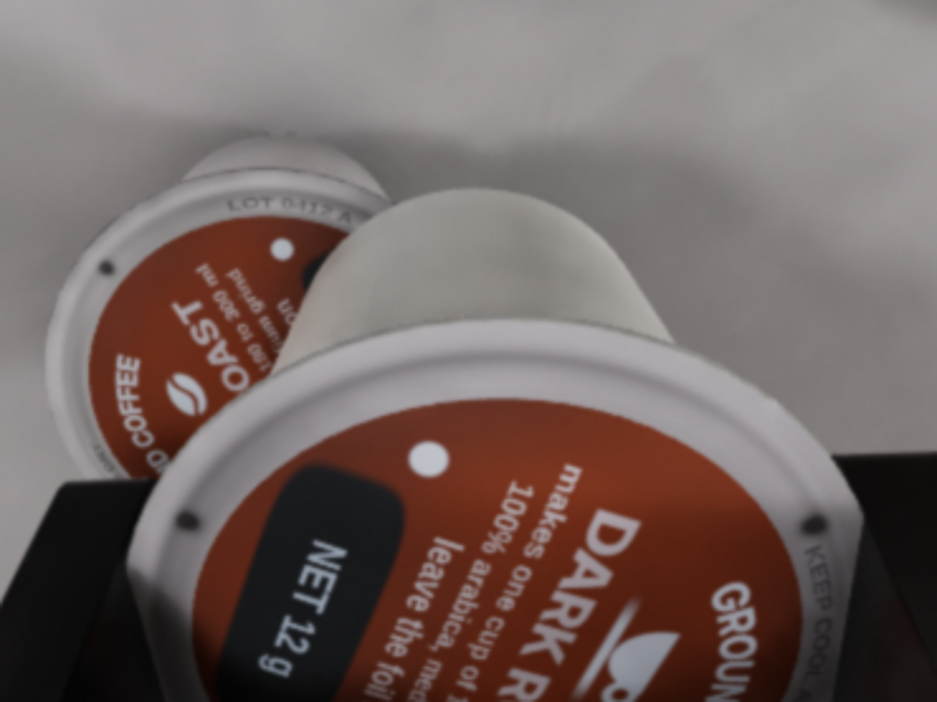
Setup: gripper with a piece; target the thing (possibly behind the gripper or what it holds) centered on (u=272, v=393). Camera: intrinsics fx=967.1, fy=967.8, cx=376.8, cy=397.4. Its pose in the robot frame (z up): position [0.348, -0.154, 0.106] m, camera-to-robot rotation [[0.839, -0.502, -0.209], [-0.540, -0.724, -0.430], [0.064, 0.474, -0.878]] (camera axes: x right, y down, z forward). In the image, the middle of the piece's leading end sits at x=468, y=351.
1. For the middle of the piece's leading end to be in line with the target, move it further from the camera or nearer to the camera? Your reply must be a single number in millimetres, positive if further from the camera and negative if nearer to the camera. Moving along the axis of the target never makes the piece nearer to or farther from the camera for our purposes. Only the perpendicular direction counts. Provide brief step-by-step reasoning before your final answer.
Leading end at x=468, y=351, target at x=272, y=393
Gap along the axis ≈ 3.1 mm
Pushed straight on, it lands at x=464, y=339
Its miss has a component of 30.3 px nearer to the camera
Scale that way ≈ 8.01 px/mm
Offset = 30.3 / 8.01 = 3.8 mm
Answer: 3.8
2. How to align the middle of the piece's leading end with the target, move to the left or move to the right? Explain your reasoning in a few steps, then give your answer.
Leading end at x=468, y=351, target at x=272, y=393
Gap along the axis ≈ 3.1 mm
Pushed straight on, it lands at x=464, y=339
Its miss has a component of 196.8 px to the right
Scale that way ≈ 8.95 px/mm
Offset = 196.8 / 8.95 = 22.0 mm
Answer: Left
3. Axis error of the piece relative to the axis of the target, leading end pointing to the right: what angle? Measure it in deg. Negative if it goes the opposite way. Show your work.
Leading end at x=468, y=351
30 mm back along its center line: x=480, y=522
If it were straight, that would be at x=522, y=512
The difference has a component of 42.6 px to the left
At about 12.33 px/mm, that's 42.6 / 12.33 = 3.5 mm
Its tail end leans asin(3.5 / 30) = 7° that way, so its leading end points to the right
Answer: 7
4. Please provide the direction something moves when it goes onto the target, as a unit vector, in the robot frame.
[0.00, 0.00, -1.00]
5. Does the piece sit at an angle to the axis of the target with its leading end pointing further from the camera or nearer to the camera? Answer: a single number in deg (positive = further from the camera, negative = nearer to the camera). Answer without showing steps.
-1
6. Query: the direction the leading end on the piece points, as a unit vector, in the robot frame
[0.11, -0.03, -0.99]
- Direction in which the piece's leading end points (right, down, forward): [0.05, -0.50, 0.86]
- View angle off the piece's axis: 28°
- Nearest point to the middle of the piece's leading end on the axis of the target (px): x=271, y=407
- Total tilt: 7°
